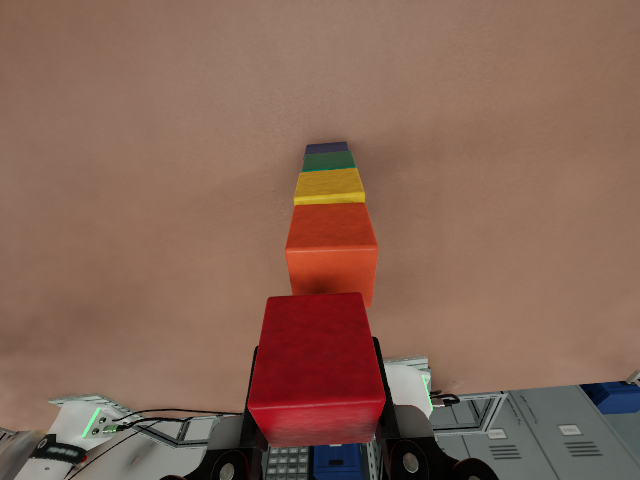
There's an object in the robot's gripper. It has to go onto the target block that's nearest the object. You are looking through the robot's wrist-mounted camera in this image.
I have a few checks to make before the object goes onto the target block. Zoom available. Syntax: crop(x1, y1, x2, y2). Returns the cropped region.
crop(150, 210, 420, 480)
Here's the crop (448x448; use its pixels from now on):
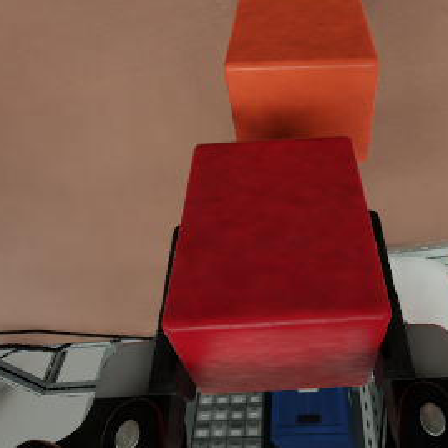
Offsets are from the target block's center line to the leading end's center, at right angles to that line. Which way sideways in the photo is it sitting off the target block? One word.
left
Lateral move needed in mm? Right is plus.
8.9 mm
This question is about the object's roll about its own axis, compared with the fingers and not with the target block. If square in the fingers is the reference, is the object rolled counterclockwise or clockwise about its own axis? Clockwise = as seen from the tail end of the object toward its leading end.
clockwise
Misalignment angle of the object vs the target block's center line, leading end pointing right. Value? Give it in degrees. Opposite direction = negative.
-3
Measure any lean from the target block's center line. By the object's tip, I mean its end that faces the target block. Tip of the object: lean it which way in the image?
Right
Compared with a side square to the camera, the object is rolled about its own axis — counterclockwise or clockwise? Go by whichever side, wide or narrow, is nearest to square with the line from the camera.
counterclockwise
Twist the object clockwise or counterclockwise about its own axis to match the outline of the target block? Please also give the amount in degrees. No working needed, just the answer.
counterclockwise, 1°
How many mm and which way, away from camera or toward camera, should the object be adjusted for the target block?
14.9 mm toward the camera.
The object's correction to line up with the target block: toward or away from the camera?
Toward
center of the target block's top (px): (302, 120)
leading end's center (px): (276, 184)
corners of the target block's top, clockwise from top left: (222, 67), (380, 62), (367, 164), (240, 166)
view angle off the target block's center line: 47°
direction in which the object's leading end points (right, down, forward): [-0.03, -0.59, 0.80]
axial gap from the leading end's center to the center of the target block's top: 15.4 mm
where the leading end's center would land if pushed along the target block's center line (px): (277, 148)
